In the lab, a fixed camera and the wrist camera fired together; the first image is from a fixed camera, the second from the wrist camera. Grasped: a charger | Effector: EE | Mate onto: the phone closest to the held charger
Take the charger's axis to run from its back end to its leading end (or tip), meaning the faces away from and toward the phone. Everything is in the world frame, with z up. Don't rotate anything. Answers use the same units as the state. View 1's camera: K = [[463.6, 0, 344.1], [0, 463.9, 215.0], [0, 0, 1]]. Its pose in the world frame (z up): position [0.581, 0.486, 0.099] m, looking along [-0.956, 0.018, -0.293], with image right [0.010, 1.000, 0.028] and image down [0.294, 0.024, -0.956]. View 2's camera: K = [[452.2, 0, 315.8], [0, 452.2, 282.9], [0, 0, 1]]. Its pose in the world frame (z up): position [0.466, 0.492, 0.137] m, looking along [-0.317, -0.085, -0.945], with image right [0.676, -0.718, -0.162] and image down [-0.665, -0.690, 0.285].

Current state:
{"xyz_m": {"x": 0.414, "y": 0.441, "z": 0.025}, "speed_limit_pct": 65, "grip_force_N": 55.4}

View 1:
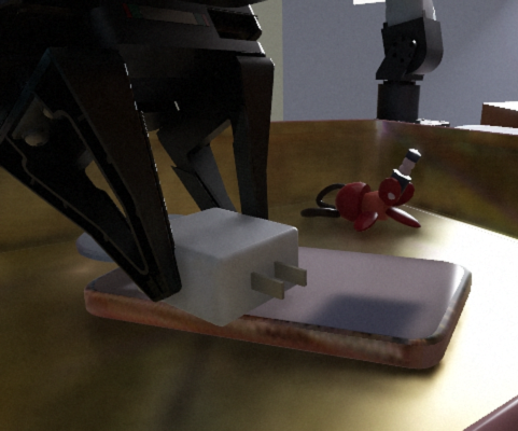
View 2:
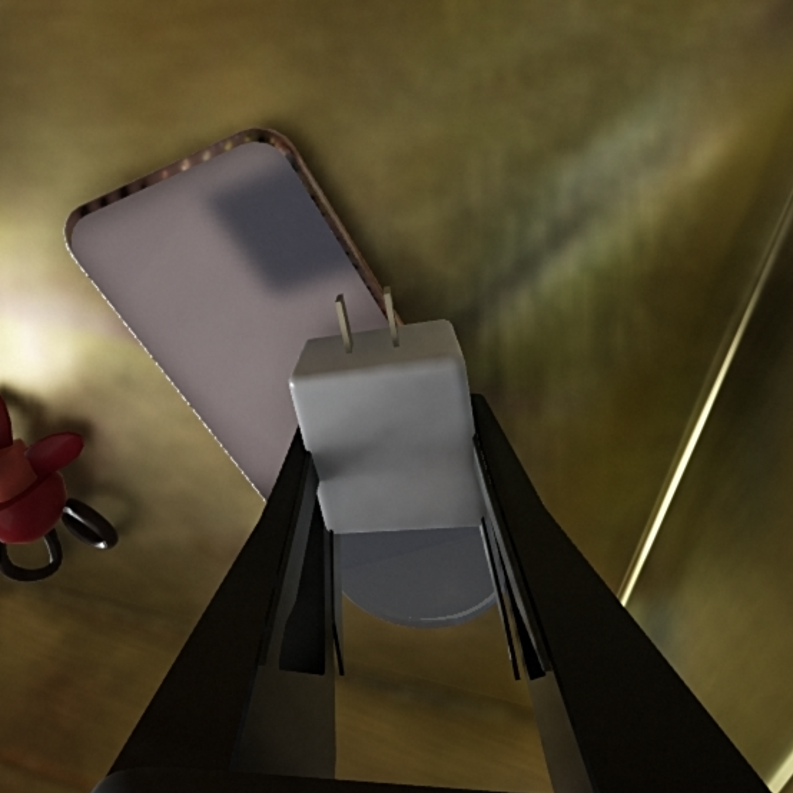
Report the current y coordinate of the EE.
0.441 m
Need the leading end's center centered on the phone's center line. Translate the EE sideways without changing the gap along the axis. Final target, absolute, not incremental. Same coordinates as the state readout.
{"x": 0.395, "y": 0.467, "z": 0.025}
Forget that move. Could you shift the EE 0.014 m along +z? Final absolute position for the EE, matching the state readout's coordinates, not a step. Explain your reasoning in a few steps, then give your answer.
Now at {"x": 0.414, "y": 0.441, "z": 0.025}
Move by {"x": 0.000, "y": 0.000, "z": 0.014}
x: 0.414 + 0.000 = 0.414
y: 0.441 + 0.000 = 0.441
z: 0.025 + 0.014 = 0.039
Answer: {"x": 0.414, "y": 0.441, "z": 0.039}
